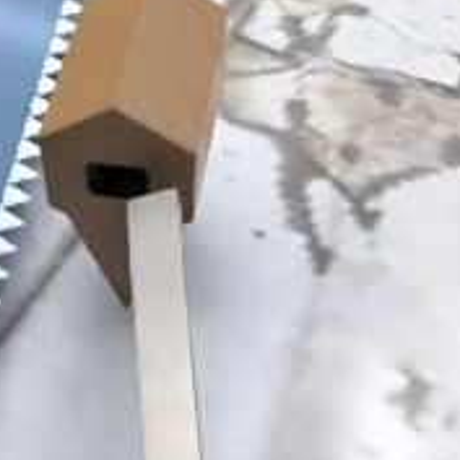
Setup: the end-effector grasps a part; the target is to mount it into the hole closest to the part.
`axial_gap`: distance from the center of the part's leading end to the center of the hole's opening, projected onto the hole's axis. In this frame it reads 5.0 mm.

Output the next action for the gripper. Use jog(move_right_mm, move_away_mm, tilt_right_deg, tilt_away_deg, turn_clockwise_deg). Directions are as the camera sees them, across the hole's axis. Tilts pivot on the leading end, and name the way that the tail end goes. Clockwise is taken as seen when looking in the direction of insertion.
jog(-7.7, 2.3, -15, -2, 8)
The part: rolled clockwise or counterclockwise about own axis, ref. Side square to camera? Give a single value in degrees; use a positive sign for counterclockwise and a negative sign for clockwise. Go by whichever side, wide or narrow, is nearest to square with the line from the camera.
6
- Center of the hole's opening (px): (117, 181)
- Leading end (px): (153, 203)
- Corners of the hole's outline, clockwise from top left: (86, 162), (146, 168), (147, 200), (89, 194)
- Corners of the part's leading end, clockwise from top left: (124, 196), (177, 187), (182, 209), (131, 218)
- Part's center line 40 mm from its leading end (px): (168, 393)
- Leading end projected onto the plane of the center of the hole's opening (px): (158, 183)
